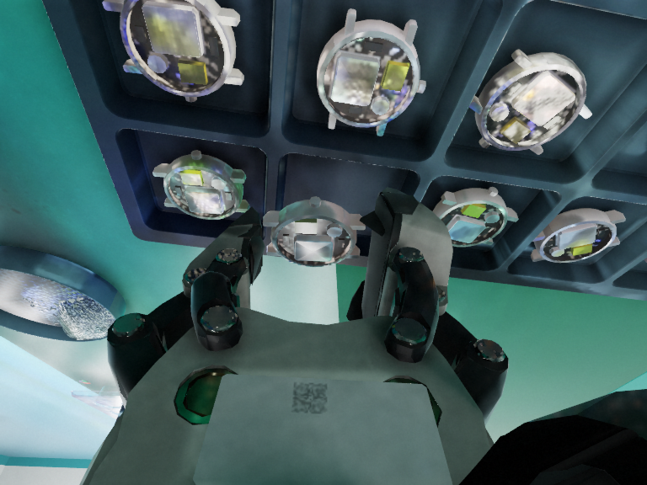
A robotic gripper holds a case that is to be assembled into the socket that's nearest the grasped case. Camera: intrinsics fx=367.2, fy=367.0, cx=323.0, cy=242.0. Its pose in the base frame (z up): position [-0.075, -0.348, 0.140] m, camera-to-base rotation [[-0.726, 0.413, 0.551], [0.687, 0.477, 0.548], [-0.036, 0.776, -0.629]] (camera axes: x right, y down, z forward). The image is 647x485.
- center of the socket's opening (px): (339, 212)
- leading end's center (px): (314, 226)
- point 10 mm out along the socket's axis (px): (339, 228)
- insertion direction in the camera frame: [0.04, -0.78, 0.63]
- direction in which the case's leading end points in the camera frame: [0.01, -0.78, 0.63]
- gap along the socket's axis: 16.0 mm
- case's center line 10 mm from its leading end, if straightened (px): (313, 243)
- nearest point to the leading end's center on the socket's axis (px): (339, 237)
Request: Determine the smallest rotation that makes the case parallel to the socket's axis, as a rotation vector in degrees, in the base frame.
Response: [1, 1, 0]
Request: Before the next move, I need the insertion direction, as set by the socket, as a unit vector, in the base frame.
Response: [0.00, 0.00, -1.00]
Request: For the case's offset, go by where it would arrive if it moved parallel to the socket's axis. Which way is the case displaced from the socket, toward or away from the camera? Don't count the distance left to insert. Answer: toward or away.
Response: toward
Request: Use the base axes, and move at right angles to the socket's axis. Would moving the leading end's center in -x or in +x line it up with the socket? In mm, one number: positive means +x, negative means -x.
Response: -3.1
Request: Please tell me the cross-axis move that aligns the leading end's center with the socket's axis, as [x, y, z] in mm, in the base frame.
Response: [-3.1, 13.3, 0.0]
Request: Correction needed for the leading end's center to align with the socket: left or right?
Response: right
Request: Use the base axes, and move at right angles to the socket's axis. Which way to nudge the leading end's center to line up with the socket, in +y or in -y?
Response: +y
